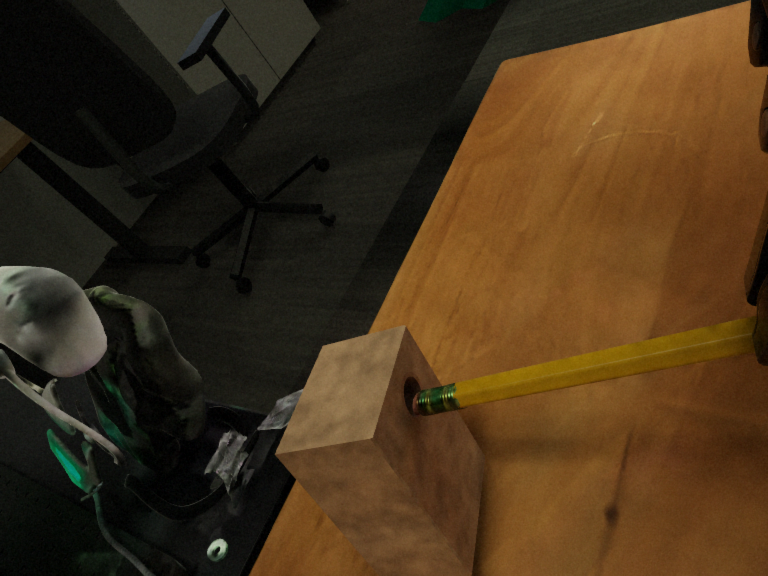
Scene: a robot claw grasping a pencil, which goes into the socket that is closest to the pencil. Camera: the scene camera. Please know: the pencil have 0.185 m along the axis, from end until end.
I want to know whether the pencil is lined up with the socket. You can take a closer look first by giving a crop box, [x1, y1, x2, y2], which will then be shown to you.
[380, 330, 500, 450]
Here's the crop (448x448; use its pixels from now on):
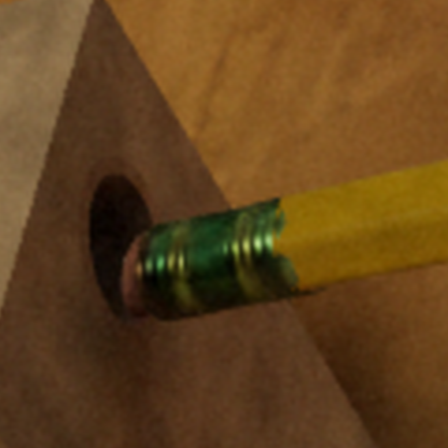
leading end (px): [133, 280]
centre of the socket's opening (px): [125, 249]
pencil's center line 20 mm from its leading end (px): [319, 242]
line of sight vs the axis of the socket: 64°
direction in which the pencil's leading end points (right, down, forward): [-0.72, 0.28, 0.63]
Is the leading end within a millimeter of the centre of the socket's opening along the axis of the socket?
yes
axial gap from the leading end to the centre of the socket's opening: 0.7 mm
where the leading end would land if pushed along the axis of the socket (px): [126, 281]
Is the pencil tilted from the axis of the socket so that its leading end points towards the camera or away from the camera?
away
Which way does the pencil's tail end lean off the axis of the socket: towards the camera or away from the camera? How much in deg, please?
13° towards
